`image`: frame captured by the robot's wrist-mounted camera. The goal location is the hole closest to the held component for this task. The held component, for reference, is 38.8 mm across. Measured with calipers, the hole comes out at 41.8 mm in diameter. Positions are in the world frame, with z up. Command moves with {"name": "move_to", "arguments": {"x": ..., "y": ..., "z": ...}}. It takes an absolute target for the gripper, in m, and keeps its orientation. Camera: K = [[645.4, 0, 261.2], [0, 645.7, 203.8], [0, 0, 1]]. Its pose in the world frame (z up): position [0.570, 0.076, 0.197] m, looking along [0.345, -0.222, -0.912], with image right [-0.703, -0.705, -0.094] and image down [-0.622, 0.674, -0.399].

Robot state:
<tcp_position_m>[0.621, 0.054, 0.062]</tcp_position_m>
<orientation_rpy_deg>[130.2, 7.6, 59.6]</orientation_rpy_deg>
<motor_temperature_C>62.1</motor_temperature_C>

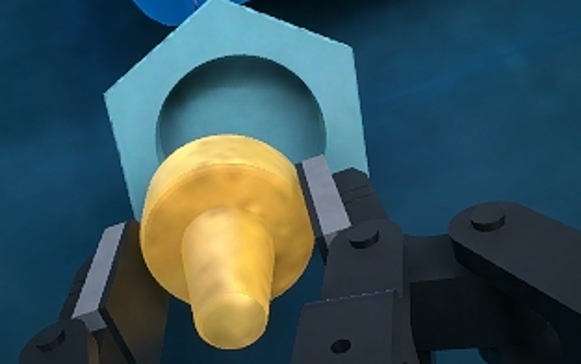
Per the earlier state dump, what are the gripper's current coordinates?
[0.621, 0.054, 0.062]
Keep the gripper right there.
{"name": "move_to", "arguments": {"x": 0.621, "y": 0.054, "z": 0.062}}
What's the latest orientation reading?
[130.2, 7.6, 59.6]
